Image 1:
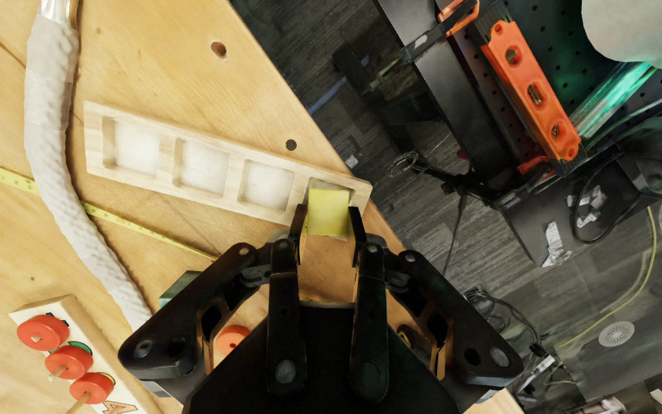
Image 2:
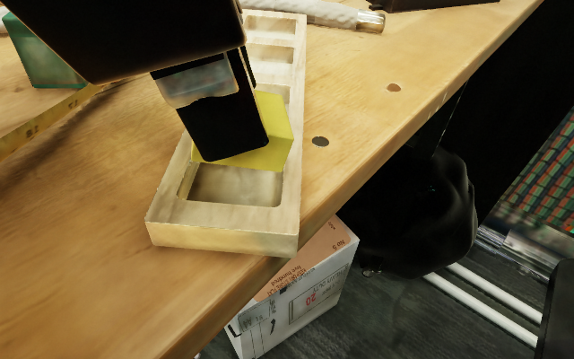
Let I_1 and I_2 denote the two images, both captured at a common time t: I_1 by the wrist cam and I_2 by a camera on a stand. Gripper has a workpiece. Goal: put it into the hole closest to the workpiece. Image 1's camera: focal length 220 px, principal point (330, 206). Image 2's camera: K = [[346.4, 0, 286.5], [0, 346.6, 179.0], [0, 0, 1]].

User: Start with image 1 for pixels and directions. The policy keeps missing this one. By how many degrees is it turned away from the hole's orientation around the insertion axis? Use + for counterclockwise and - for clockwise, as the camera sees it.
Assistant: 13°
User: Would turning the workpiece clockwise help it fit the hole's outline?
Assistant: Yes.
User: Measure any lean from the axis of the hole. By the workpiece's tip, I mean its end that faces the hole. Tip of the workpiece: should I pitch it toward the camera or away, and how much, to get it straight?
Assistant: Toward, 14°
